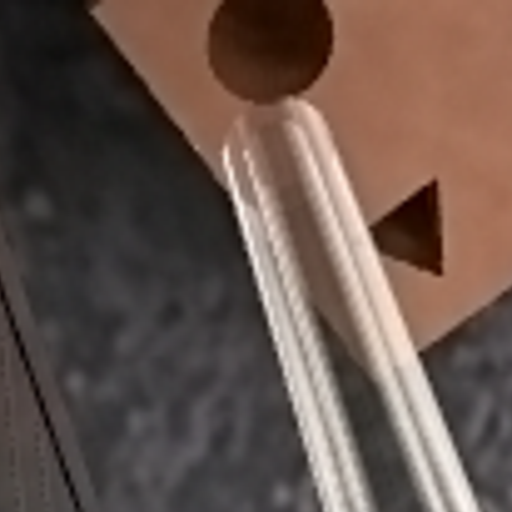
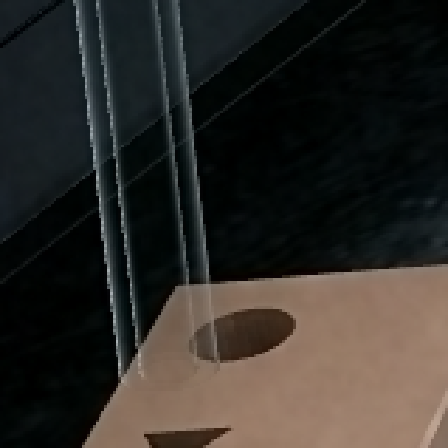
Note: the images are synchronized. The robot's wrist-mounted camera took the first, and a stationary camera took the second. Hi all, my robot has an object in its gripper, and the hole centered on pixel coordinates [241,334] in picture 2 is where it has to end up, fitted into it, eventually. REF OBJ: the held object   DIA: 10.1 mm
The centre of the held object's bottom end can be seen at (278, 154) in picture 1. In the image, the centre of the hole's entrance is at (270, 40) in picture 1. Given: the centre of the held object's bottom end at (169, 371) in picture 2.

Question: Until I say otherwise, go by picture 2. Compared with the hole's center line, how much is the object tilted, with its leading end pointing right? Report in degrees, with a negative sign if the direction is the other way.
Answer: -7
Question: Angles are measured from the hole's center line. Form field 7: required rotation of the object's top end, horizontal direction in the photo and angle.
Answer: Left, 7°
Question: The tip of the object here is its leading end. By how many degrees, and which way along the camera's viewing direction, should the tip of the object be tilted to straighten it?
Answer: 2° away from the camera
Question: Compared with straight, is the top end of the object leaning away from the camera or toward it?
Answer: Away
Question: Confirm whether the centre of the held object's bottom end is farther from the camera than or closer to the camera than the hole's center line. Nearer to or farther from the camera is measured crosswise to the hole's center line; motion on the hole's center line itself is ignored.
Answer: closer
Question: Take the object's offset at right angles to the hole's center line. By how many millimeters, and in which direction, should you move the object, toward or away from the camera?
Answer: 6 mm away from the camera
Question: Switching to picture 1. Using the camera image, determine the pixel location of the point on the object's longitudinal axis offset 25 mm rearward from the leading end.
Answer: (306, 236)
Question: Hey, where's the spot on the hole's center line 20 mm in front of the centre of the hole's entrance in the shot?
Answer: (283, 131)
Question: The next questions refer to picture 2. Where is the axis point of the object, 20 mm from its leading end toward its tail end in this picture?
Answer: (148, 189)
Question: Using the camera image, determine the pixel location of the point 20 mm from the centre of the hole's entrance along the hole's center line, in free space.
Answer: (197, 160)
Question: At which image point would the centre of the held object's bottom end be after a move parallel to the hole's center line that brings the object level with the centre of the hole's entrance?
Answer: (171, 379)
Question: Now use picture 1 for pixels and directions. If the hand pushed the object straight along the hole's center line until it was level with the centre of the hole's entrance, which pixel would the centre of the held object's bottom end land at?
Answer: (277, 150)
